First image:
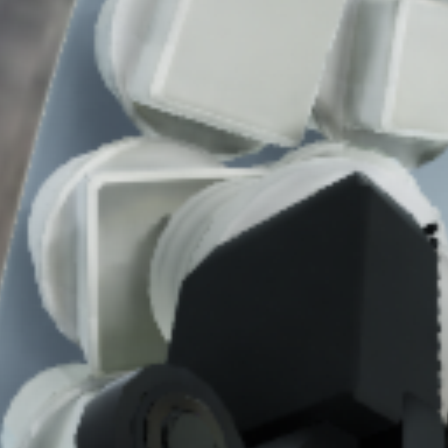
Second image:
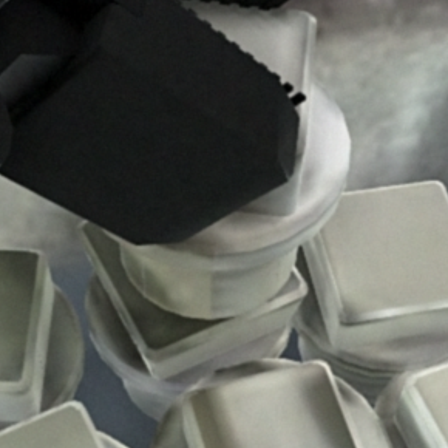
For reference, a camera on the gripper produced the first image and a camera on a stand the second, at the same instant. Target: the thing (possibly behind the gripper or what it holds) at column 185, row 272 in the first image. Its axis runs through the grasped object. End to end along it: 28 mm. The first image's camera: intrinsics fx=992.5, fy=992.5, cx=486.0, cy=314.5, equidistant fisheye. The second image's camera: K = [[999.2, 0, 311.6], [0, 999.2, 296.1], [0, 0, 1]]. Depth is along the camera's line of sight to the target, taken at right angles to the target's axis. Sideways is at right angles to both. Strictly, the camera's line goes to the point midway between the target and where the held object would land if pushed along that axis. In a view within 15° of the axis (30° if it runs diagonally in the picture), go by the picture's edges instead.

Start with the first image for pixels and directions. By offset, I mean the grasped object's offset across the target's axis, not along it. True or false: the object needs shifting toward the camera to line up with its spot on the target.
True
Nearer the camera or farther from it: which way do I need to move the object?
Nearer the camera.
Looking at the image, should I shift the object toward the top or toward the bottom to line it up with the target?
Shift it toward the bottom of the image.
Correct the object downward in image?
Yes
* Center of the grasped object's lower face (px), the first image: [234, 273]
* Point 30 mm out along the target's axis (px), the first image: [346, 352]
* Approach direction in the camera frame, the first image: [-0.66, -0.24, 0.71]
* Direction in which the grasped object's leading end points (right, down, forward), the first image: [-0.66, -0.24, 0.71]
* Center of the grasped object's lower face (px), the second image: [209, 248]
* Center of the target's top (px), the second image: [191, 254]
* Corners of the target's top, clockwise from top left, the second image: [70, 221], [229, 161], [313, 289], [147, 361]
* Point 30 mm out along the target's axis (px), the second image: [190, 69]
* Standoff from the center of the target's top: 5 mm
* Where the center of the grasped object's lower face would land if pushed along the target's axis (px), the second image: [208, 273]
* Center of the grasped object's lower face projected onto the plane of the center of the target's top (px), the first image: [213, 263]
